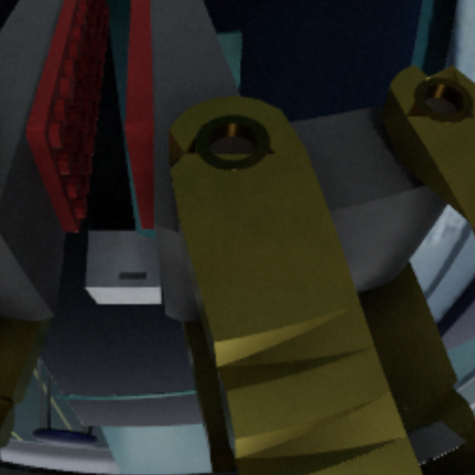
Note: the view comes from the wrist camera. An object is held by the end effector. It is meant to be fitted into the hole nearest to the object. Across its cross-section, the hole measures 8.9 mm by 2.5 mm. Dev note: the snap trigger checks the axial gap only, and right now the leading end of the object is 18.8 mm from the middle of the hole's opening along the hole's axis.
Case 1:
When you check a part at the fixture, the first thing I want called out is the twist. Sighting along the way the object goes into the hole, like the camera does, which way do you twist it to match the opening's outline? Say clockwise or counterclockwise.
counterclockwise
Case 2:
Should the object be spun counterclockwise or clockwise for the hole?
Counterclockwise
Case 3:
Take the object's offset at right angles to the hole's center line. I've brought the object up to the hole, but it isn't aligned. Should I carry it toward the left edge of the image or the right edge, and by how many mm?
The left edge, 7.7 mm
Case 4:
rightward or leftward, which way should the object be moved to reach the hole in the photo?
leftward
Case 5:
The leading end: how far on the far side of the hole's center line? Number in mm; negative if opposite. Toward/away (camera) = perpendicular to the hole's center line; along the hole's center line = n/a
7.6
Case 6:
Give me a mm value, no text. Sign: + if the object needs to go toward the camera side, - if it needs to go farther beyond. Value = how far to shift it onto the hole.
7.6
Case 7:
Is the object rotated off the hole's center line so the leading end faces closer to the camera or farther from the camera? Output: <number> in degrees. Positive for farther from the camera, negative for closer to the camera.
-21
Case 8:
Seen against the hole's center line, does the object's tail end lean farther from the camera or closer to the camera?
farther
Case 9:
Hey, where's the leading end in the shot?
(150, 235)
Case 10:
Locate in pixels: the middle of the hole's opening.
(132, 276)
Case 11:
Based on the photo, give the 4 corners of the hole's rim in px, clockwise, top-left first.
(119, 272), (146, 272), (146, 279), (118, 279)
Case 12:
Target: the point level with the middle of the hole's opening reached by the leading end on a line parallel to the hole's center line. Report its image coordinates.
(151, 252)
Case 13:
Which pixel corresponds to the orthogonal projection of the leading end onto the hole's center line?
(128, 262)
